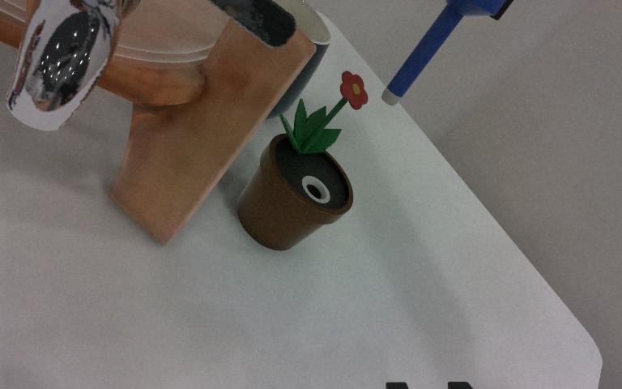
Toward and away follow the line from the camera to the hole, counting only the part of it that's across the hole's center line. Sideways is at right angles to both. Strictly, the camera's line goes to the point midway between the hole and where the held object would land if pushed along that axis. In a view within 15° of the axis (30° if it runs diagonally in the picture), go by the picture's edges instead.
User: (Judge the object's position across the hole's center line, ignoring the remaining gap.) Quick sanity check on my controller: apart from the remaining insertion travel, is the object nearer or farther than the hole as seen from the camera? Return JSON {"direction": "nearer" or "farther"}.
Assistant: {"direction": "farther"}
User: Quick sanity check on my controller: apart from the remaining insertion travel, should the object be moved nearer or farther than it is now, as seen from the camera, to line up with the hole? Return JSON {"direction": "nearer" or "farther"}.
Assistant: {"direction": "nearer"}
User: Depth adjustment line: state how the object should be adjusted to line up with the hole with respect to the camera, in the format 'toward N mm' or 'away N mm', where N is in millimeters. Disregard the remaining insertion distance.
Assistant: toward 8.1 mm
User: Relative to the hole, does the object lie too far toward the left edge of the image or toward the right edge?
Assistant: It lies too far toward the left edge.
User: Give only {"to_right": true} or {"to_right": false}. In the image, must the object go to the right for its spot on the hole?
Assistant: {"to_right": true}
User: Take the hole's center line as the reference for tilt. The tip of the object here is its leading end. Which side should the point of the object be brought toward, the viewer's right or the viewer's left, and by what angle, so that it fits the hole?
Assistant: The viewer's left, 7°
